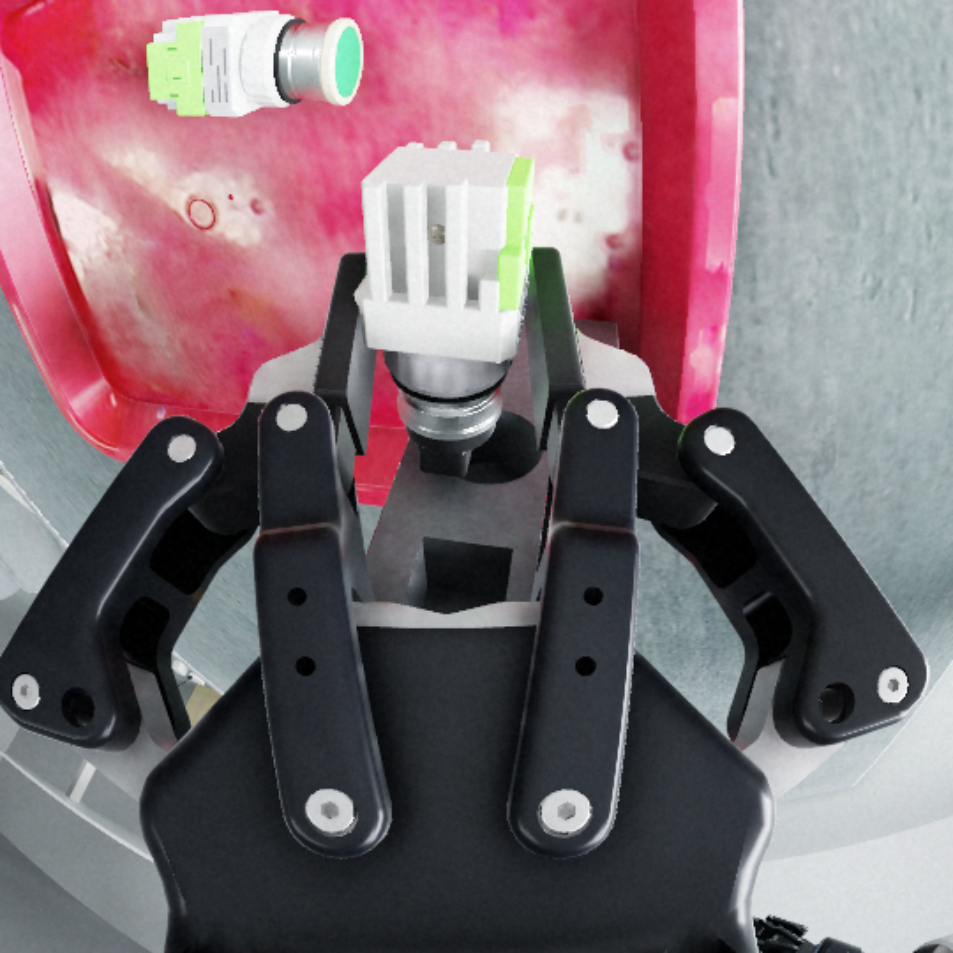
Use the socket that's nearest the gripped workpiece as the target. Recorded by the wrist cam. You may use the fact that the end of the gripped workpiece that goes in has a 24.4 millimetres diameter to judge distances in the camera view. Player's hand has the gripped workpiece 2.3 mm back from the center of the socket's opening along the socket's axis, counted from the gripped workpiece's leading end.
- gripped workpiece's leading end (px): (450, 446)
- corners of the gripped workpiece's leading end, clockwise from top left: (437, 415), (479, 421), (465, 480), (418, 474)
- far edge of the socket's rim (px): (487, 408)
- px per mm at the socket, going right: 3.9
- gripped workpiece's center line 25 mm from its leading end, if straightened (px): (448, 365)
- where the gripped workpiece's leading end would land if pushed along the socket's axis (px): (450, 453)
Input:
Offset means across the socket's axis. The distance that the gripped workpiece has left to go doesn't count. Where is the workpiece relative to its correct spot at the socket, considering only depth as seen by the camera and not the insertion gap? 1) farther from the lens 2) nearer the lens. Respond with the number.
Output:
2
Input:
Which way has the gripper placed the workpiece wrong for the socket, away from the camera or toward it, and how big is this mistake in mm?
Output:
Toward the camera, 3.5 mm.
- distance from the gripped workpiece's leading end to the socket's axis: 10.1 mm
